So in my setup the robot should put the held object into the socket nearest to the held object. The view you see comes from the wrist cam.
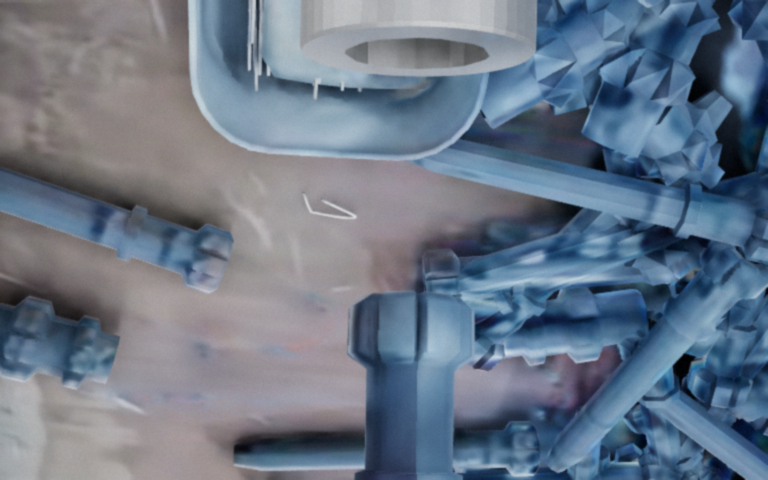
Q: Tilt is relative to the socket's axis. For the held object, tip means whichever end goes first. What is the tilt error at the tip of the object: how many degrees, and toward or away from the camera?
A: 15° away from the camera

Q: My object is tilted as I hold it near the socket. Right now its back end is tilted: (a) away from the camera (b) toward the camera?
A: b

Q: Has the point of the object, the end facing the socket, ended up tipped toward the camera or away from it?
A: Away from it
